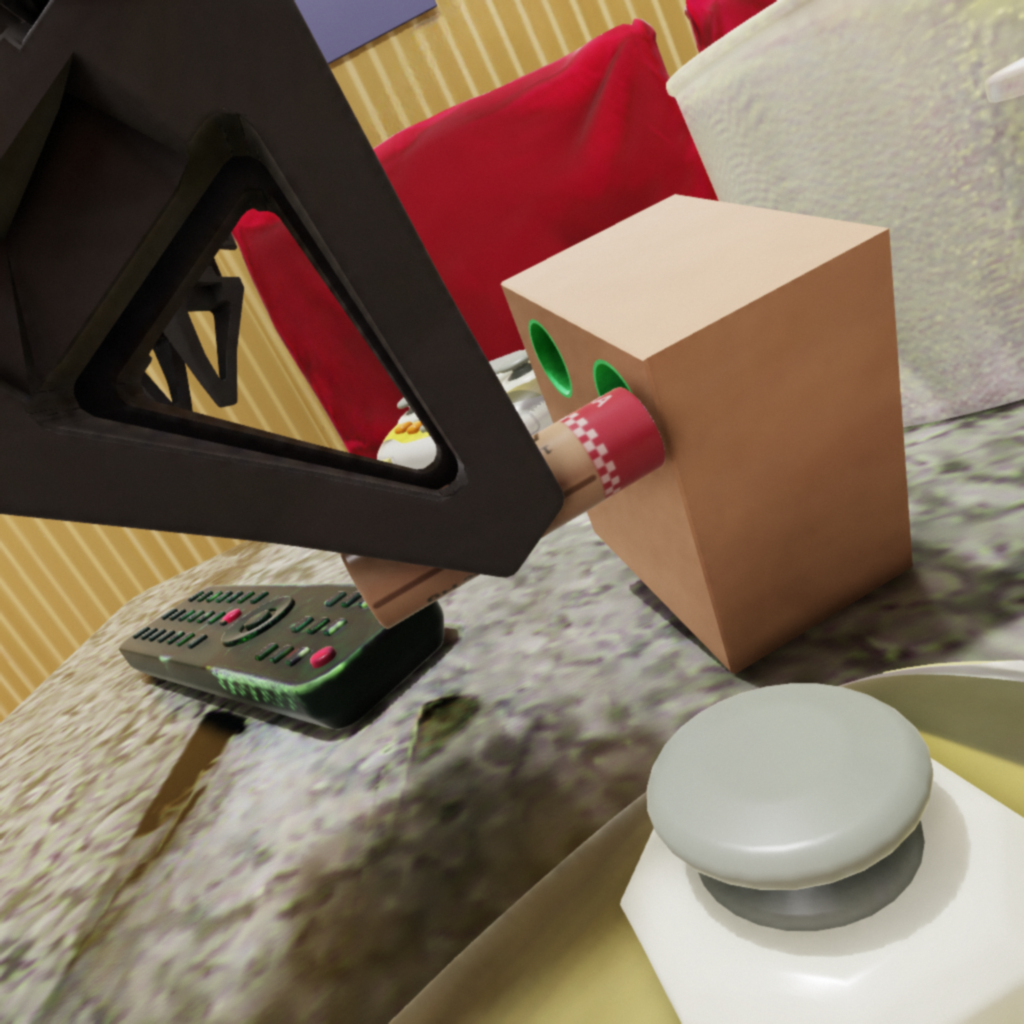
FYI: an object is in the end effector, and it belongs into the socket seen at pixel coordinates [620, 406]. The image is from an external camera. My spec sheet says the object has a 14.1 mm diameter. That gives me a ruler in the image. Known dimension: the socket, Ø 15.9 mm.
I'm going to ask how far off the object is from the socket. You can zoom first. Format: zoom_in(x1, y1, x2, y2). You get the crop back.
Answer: zoom_in(460, 200, 760, 500)
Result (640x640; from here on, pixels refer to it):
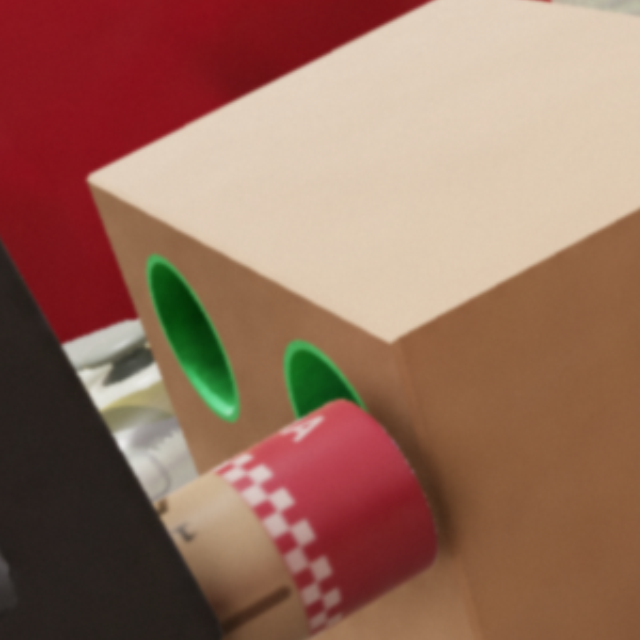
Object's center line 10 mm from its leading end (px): (282, 543)
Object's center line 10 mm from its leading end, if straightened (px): (280, 539)
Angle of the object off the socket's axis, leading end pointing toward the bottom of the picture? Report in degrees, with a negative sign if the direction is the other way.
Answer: -2
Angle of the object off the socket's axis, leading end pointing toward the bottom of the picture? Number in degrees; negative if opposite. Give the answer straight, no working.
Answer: -2
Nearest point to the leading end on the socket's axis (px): (326, 448)
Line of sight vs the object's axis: 71 degrees
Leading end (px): (397, 475)
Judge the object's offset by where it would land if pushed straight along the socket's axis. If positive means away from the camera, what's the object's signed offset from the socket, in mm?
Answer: -11.9 mm
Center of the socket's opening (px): (341, 440)
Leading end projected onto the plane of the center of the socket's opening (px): (413, 466)
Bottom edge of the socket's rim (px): (388, 527)
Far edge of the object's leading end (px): (370, 488)
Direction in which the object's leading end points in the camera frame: [0.86, -0.50, 0.12]
